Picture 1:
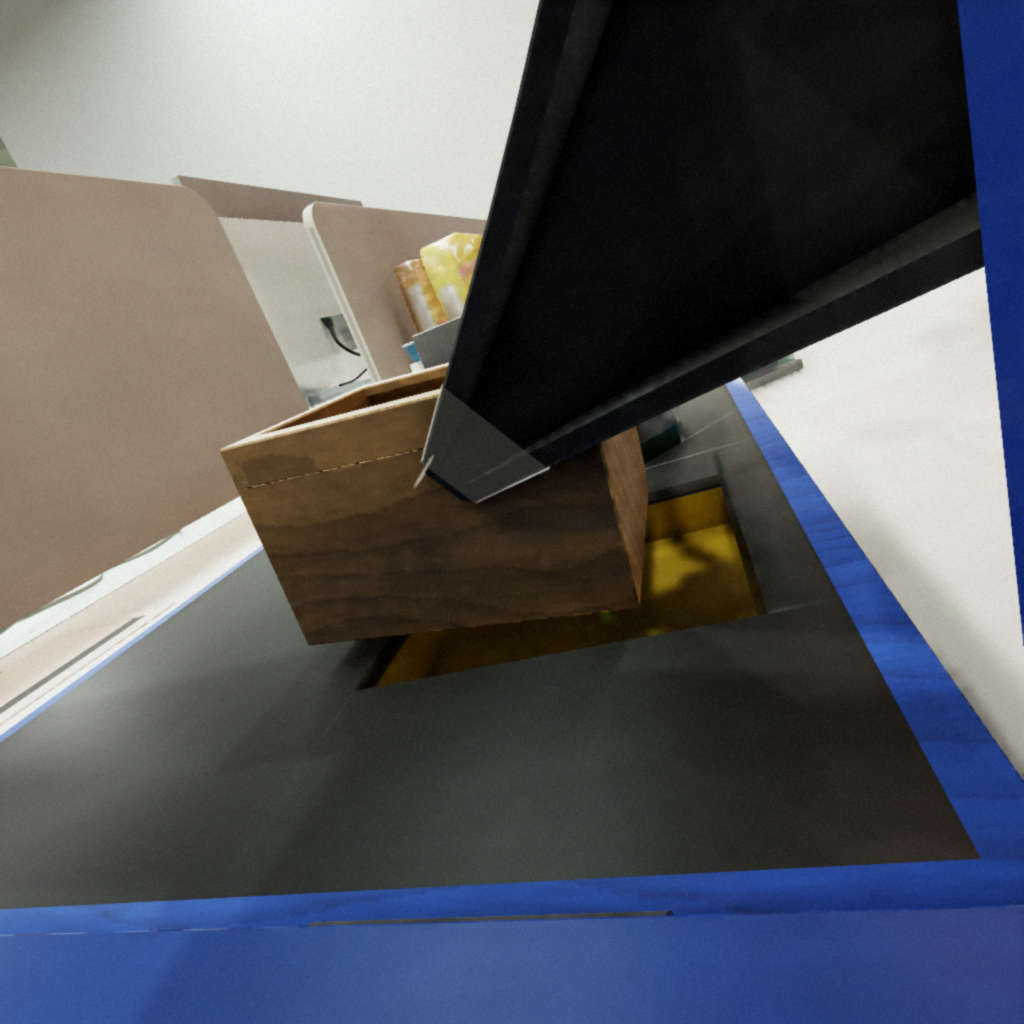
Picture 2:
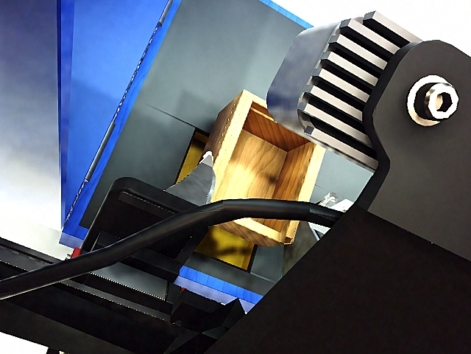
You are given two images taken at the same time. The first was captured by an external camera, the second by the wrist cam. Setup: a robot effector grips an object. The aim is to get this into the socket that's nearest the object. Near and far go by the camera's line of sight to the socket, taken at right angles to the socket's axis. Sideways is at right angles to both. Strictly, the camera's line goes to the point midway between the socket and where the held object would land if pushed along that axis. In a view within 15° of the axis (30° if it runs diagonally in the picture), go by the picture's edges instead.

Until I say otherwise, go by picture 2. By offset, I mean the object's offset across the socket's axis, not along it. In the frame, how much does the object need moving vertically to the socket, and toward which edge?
4 mm, toward the bottom edge
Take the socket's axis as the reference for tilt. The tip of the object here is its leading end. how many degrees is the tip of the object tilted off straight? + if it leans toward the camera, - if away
-4°
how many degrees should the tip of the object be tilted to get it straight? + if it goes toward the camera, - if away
+4°
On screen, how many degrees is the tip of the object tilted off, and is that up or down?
3°, up
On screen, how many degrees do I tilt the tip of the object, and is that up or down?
3°, down
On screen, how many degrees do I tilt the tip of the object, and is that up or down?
3°, down
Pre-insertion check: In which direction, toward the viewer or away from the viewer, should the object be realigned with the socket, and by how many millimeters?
Toward the viewer, 13 mm
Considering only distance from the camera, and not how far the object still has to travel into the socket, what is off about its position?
It is too far from the camera
